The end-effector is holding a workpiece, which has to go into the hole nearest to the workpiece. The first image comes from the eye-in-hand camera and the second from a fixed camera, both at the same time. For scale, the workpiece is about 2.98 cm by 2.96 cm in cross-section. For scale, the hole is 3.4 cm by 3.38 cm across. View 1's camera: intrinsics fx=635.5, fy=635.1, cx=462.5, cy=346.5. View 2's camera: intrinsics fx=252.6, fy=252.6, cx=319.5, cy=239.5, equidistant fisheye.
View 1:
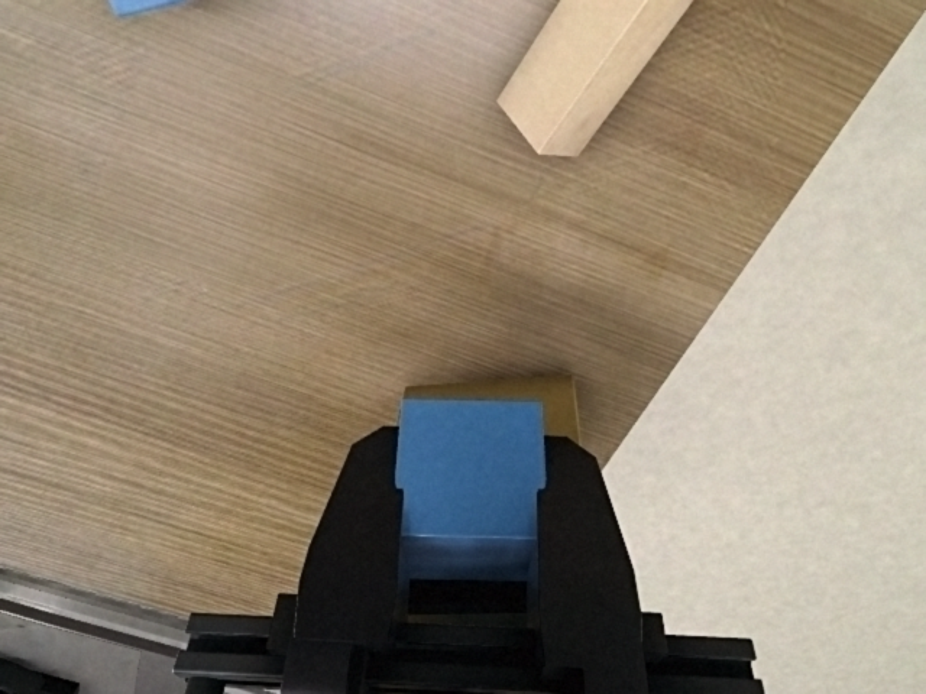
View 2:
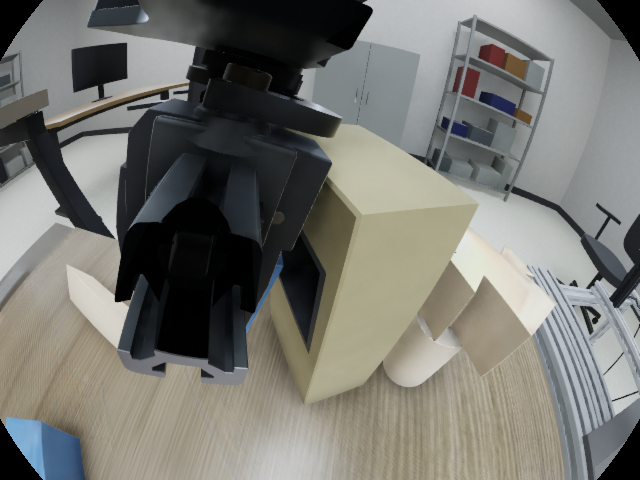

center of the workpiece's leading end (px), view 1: (469, 516)
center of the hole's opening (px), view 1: (460, 543)
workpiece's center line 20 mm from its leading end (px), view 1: (470, 483)
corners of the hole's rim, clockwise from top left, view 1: (404, 496), (528, 490), (529, 602), (381, 605)
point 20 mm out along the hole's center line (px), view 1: (447, 485)
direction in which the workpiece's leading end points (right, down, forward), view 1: [0.00, 0.57, 0.82]
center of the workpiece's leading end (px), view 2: (259, 268)
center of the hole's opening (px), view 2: (292, 272)
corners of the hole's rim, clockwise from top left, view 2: (280, 197), (320, 273), (306, 344), (278, 271)
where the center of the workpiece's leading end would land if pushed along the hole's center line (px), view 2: (289, 263)
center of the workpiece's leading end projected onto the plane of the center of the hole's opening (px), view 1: (474, 544)
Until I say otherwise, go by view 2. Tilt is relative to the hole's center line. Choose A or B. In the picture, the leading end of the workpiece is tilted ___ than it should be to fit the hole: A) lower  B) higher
A
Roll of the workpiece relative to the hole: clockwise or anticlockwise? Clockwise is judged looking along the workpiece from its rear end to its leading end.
anticlockwise
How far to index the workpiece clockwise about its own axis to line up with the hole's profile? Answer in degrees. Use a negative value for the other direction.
2
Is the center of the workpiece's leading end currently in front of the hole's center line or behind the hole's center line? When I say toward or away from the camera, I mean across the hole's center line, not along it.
behind
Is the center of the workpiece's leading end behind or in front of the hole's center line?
behind
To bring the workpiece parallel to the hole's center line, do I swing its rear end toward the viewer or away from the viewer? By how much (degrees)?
10° away
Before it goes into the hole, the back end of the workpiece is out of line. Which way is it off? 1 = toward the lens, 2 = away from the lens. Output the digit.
1
